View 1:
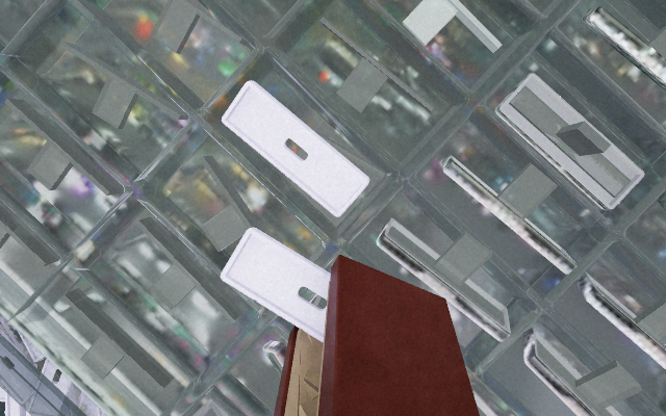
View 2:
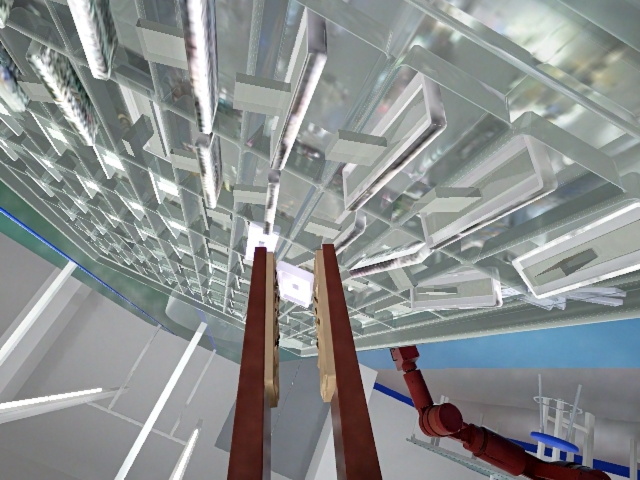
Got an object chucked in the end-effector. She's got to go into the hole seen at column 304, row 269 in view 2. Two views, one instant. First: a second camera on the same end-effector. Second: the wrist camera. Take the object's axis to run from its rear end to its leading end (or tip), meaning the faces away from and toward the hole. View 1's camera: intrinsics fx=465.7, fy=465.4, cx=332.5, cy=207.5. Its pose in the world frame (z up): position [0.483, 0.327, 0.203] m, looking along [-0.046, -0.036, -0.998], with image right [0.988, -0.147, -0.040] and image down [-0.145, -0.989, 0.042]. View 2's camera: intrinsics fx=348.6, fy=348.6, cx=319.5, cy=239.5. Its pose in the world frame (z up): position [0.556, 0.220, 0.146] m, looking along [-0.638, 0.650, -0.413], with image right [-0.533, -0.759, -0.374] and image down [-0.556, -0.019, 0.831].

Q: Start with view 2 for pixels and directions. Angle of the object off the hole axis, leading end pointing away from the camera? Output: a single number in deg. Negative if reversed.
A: -2
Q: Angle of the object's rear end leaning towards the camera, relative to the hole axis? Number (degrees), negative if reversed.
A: -2
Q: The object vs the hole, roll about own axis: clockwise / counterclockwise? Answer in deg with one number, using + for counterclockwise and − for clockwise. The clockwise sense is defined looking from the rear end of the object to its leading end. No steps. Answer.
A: 12
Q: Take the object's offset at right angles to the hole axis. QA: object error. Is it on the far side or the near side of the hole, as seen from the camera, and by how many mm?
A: Near side, 24.6 mm
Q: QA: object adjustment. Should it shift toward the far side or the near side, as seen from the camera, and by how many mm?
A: Far side, 24.6 mm
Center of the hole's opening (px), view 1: (233, 218)
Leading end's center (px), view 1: (313, 296)
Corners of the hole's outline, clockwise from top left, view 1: (199, 124), (329, 246), (267, 312), (138, 191)
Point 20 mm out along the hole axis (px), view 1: (206, 225)
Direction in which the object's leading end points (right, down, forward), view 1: [0.06, -0.02, 1.00]
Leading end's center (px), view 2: (297, 282)
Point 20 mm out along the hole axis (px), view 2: (285, 310)
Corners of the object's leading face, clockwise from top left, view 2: (279, 259), (315, 273), (311, 301), (283, 289)
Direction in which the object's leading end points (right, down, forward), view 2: [0.38, -0.84, 0.38]
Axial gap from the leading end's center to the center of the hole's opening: 14.2 mm
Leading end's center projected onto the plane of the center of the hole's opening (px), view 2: (312, 249)
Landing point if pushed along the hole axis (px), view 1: (318, 282)
